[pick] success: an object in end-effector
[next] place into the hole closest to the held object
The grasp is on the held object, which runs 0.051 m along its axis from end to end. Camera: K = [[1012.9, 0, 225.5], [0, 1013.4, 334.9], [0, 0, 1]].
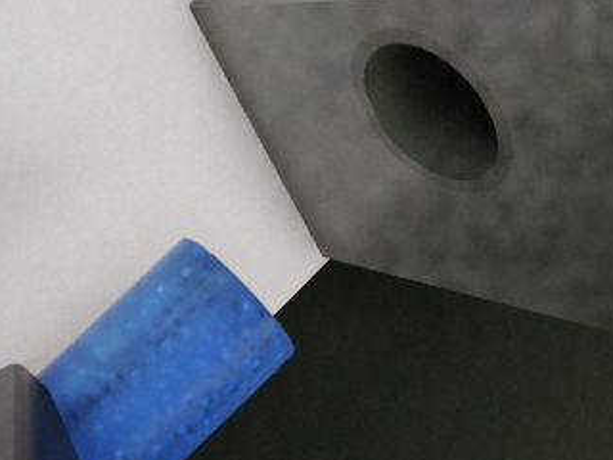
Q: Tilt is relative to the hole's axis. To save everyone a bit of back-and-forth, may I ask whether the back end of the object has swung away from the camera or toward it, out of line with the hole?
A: Away
